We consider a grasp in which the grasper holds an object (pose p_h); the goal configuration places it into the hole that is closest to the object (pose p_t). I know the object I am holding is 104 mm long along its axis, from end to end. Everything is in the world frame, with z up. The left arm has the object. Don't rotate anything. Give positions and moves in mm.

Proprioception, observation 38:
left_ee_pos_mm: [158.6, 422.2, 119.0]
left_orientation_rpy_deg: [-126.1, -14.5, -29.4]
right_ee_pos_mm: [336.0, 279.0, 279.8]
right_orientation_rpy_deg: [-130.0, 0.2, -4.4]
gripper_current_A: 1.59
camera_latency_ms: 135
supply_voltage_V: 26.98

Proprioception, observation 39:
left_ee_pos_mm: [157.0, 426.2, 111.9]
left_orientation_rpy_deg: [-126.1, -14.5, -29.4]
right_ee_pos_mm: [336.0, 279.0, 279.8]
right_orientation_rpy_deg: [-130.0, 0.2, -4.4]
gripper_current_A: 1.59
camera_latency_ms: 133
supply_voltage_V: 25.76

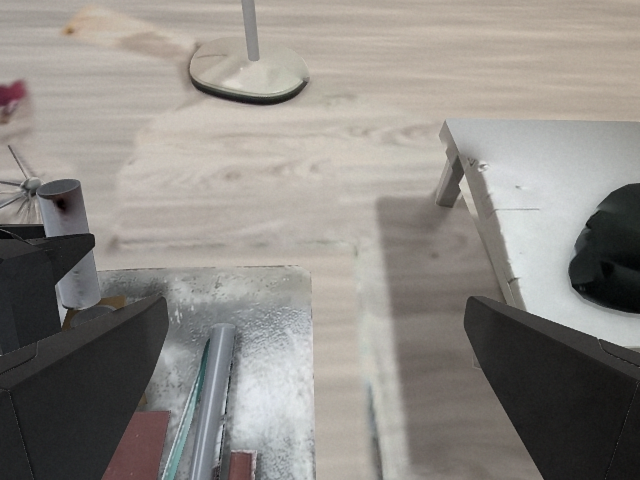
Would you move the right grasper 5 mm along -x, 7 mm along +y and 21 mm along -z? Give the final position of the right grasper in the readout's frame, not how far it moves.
[331.0, 286.0, 258.8]
